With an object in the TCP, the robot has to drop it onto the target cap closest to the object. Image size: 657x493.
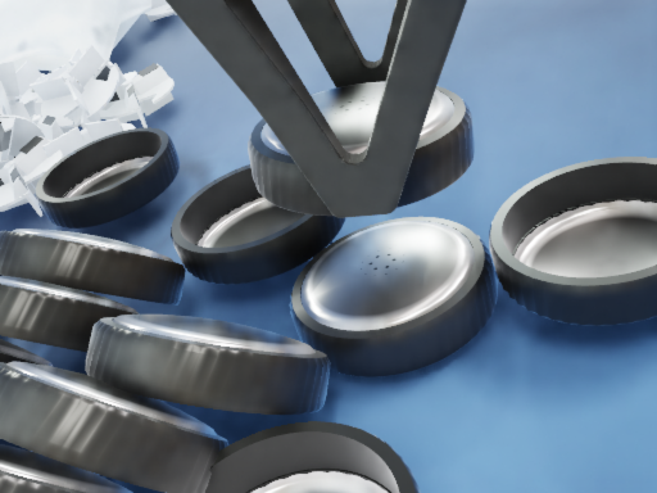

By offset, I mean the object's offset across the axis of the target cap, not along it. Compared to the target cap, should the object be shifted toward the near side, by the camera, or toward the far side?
Toward the near side, 4.0 mm.
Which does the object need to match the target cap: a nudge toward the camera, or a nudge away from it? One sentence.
It needs a nudge toward the camera.
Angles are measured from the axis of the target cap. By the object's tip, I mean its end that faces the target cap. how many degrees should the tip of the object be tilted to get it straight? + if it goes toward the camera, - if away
-2°
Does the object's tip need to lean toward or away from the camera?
It needs to lean away from the camera.
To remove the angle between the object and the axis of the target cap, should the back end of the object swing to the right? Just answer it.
no
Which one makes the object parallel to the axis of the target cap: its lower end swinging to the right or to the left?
right
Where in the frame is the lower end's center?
(363, 164)
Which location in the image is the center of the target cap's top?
(381, 261)
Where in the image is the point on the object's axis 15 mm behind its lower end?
(355, 110)
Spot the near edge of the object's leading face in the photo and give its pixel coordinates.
(380, 212)
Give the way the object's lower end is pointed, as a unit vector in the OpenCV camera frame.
[0.15, 0.86, 0.48]
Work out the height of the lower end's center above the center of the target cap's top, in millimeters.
27.7 mm
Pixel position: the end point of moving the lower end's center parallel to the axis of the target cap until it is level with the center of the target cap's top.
(390, 250)
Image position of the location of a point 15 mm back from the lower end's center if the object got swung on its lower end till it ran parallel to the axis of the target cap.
(347, 113)
